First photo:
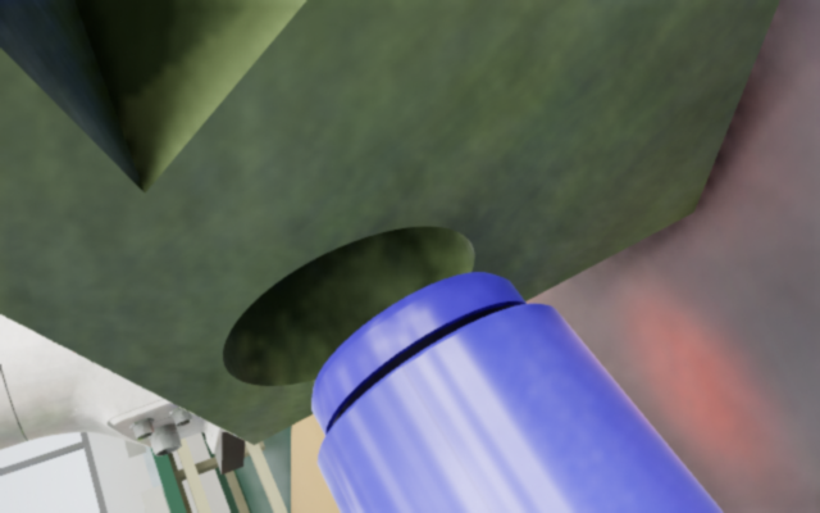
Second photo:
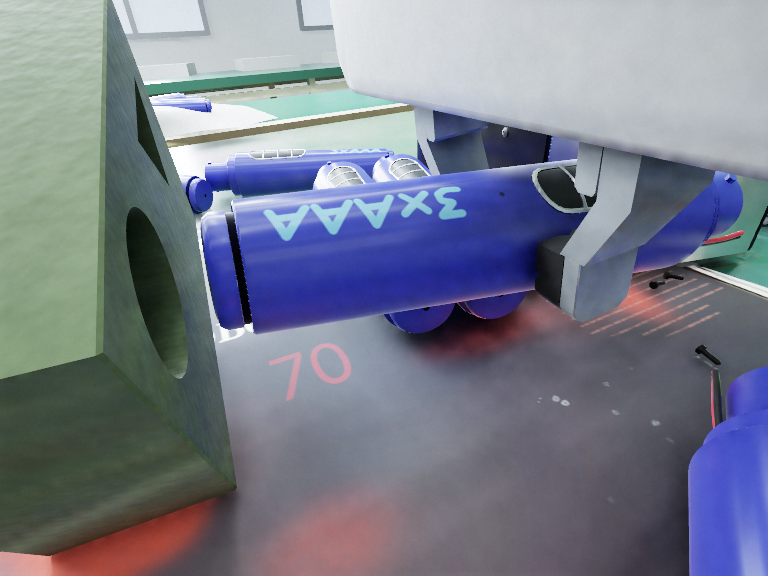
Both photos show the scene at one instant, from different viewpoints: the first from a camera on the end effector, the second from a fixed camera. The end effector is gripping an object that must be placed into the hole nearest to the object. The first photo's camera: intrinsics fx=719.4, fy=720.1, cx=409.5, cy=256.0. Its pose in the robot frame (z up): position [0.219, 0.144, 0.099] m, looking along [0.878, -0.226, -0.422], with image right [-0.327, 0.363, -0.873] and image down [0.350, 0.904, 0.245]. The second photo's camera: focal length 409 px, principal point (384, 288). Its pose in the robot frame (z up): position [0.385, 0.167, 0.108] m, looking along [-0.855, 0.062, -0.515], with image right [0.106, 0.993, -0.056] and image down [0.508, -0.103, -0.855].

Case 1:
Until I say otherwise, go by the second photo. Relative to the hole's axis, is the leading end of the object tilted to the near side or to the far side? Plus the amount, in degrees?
3° to the near side

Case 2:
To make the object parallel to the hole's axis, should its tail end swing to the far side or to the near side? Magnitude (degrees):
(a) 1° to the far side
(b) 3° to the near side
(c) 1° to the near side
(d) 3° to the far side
b

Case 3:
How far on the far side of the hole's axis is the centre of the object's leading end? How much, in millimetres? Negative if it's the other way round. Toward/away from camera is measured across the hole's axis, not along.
7.8

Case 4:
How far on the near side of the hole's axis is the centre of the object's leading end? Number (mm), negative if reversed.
-7.8
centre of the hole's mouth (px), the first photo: (355, 313)
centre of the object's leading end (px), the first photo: (405, 335)
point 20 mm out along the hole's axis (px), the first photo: (421, 449)
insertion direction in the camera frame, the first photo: [-0.43, -0.78, 0.44]
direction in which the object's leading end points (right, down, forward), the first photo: [-0.51, -0.75, 0.42]
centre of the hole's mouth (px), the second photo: (161, 293)
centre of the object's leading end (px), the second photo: (207, 273)
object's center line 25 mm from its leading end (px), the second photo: (313, 258)
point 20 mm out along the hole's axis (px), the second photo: (259, 272)
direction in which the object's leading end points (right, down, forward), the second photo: [-0.93, 0.16, -0.34]
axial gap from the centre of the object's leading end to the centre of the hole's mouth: 8.7 mm
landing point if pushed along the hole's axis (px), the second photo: (166, 282)
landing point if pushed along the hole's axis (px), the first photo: (375, 277)

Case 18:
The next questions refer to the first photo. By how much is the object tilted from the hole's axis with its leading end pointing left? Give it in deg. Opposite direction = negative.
5

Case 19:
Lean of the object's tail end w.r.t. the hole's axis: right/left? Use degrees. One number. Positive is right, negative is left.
5
